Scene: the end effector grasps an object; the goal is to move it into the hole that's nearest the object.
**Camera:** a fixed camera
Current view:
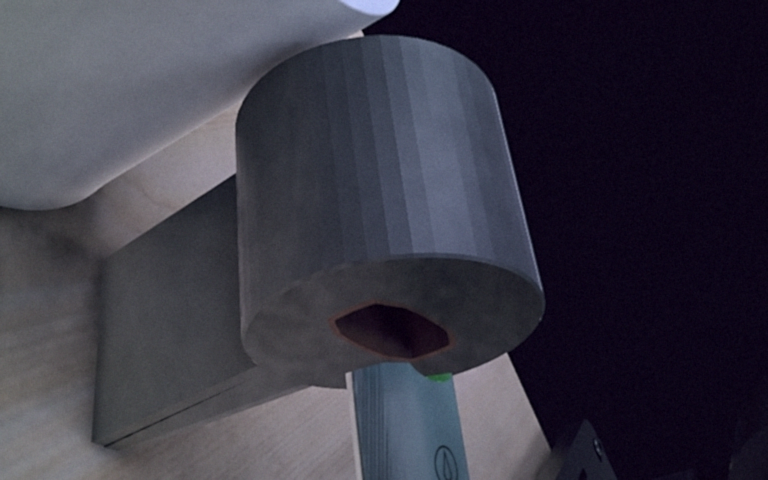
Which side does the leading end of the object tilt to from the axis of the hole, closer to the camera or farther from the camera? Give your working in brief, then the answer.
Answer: If it were straight, the object would be seen about 68° from end-on
It's seen about 78° from end-on
Its back end leans 78 - 68 = 10° farther from the camera, so its leading end points closer to the camera
Final answer: Closer

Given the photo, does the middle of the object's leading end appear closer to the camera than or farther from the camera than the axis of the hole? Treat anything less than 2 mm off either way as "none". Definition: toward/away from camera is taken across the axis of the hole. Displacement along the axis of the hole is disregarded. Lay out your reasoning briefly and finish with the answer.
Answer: Leading end at [401, 375], hole at [395, 333]
Gap along the axis ≈ 9.7 mm
Pushed straight in, it lands at [395, 326]
Its miss has a component of 6.9 px closer to the camera
Scale that way ≈ 2.3 px/mm
Offset = 6.9 / 2.3 = 3.0 mm
Final answer: Closer

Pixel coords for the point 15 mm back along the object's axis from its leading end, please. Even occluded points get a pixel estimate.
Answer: [413, 462]

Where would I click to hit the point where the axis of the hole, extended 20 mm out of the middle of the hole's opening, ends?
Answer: [409, 438]

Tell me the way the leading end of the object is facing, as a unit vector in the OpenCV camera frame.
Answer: [-0.13, -0.92, 0.36]

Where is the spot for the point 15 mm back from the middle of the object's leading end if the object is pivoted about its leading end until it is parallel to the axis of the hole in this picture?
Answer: [413, 459]

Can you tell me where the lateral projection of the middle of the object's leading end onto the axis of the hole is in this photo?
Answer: [401, 382]
